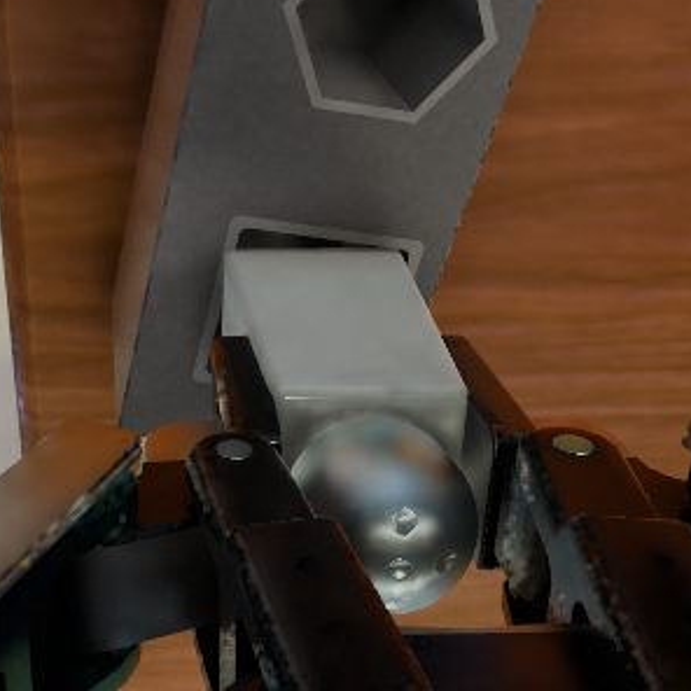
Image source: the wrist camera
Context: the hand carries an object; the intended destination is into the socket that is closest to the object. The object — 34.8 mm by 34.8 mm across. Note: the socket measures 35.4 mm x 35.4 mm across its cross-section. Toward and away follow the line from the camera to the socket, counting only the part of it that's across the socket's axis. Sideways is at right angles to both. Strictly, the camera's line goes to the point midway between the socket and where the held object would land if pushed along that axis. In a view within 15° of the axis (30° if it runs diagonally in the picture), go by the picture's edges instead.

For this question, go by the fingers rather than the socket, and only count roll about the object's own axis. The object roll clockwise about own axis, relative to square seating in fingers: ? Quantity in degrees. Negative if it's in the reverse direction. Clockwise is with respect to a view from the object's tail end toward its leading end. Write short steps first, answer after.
Across its leading end, its midline runs from [221, 328] to [393, 328]
Square in the fingers, that would run from [221, 329] to [393, 326]
So it's rolled about 1° clockwise
=> 1
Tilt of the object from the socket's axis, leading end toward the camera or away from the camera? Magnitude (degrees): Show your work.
If it were straight, the object would be seen about 34° from end-on
It's seen about 24° from end-on
Its tail end leans 34 - 24 = 10° toward the camera, so its leading end points away from the camera
=> away, 10°
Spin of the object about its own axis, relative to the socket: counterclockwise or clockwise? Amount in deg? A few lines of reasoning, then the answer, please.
Across its leading end, its midline runs from [221, 328] to [393, 328]
Matched to the socket, that would run from [223, 314] to [391, 342]
So it's rolled about 10° counterclockwise
=> counterclockwise, 10°
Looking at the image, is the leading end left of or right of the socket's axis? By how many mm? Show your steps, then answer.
Leading end at [307, 328], socket at [305, 314]
Gap along the axis ≈ 5.2 mm
Pushed straight in, it lands at [302, 314]
Its miss has a component of 2.3 px left
Scale that way ≈ 4.86 px/mm
Offset = 2.3 / 4.86 = 0.5 mm
=> left, 0.5 mm
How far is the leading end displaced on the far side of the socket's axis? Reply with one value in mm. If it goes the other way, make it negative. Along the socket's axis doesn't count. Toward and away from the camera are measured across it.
0.0
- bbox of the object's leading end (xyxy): [220, 246, 400, 405]
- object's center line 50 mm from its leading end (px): [355, 453]
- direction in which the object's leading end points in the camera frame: [0.01, -0.33, 0.94]
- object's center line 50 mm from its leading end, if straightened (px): [368, 496]
